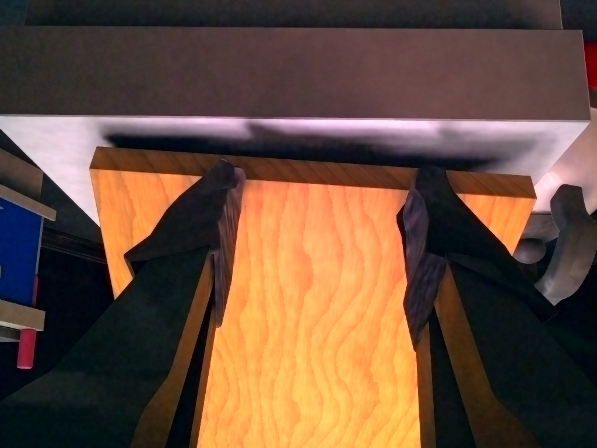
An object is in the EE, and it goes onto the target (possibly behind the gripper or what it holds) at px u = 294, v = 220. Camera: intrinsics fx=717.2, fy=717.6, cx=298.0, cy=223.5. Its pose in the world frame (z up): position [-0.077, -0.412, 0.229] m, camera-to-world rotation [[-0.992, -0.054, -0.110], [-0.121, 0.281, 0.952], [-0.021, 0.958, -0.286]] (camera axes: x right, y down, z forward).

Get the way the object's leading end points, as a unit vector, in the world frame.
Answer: [-0.06, 0.45, -0.89]
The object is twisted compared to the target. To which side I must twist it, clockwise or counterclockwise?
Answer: Counterclockwise
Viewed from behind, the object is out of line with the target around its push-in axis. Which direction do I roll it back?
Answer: Counterclockwise
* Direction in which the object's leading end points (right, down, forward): [0.03, -0.72, 0.69]
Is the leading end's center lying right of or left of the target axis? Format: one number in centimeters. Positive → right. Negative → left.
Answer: 0.1
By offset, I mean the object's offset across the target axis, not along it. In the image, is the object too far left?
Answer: No
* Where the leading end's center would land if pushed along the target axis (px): (298, 221)
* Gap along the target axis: 3.1 cm
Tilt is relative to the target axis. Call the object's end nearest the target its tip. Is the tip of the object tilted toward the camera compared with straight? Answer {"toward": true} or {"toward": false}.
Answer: {"toward": false}
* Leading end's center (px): (296, 333)
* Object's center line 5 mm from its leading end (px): (295, 349)
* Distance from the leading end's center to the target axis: 0.1 cm
